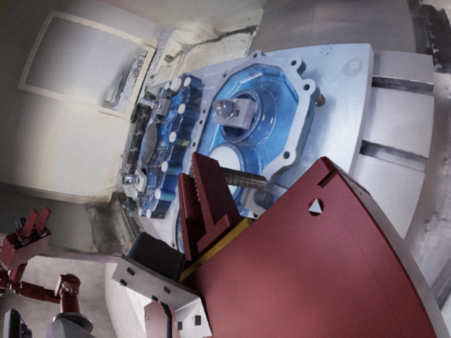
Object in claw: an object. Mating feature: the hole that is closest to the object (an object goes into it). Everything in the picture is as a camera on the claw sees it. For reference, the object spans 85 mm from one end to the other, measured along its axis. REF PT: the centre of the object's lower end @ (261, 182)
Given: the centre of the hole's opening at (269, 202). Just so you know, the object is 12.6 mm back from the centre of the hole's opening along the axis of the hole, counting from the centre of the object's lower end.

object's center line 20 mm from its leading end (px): (248, 180)
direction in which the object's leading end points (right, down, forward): [0.74, 0.16, 0.66]
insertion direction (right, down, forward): [0.74, 0.17, 0.65]
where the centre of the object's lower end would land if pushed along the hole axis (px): (268, 184)
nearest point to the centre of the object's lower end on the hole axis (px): (262, 201)
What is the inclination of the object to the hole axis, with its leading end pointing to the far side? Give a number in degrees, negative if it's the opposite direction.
+0.5
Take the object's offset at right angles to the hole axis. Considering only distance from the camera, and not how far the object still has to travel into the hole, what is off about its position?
It is too far from the camera
